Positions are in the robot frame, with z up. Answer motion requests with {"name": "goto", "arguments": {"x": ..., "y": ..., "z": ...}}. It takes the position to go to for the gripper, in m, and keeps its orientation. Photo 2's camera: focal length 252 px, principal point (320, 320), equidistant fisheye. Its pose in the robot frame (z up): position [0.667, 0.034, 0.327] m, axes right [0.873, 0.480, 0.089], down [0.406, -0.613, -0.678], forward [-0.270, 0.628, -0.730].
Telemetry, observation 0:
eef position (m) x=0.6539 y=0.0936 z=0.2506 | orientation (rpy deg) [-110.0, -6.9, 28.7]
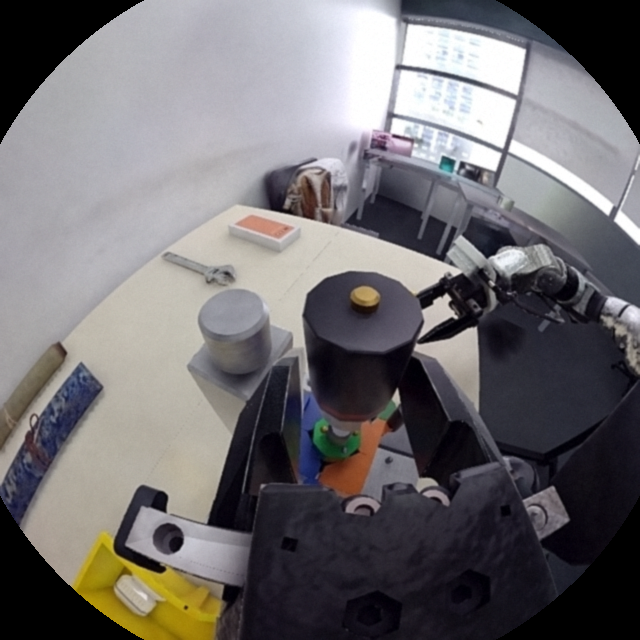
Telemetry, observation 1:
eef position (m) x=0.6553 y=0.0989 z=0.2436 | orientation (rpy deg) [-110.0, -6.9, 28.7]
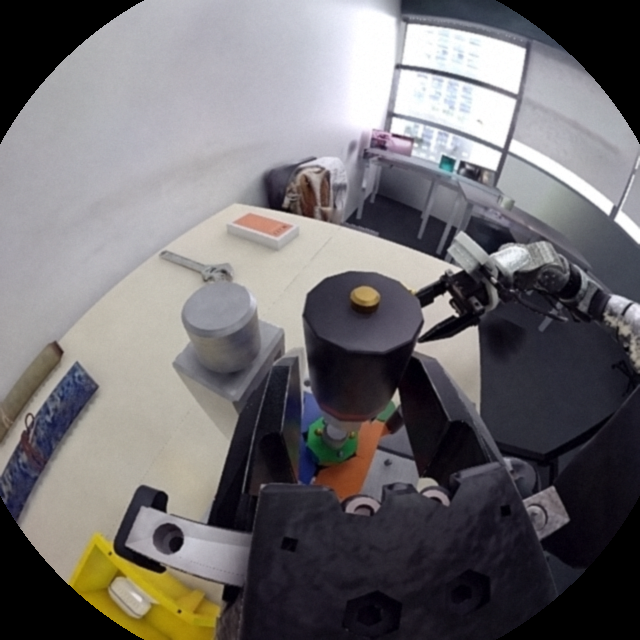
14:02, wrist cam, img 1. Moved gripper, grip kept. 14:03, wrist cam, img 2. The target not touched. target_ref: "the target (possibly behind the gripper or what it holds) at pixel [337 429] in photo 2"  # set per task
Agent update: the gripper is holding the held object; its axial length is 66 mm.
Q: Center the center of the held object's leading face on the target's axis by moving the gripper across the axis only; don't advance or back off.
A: {"name": "goto", "arguments": {"x": 0.6557, "y": 0.0919, "z": 0.2436}}
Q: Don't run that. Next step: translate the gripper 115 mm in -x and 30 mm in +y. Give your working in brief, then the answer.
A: Now at x=0.6553 y=0.0989 z=0.2436
Move by x=-0.1150 y=0.0300 z=0.0000
x: 0.6553 - 0.1150 = 0.5403
y: 0.0989 + 0.0300 = 0.1289
z: 0.2436 + 0.0000 = 0.2436
=> {"name": "goto", "arguments": {"x": 0.5403, "y": 0.1289, "z": 0.2436}}
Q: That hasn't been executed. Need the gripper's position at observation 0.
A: x=0.6539 y=0.0936 z=0.2506
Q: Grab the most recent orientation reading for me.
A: [-110.0, -6.9, 28.7]
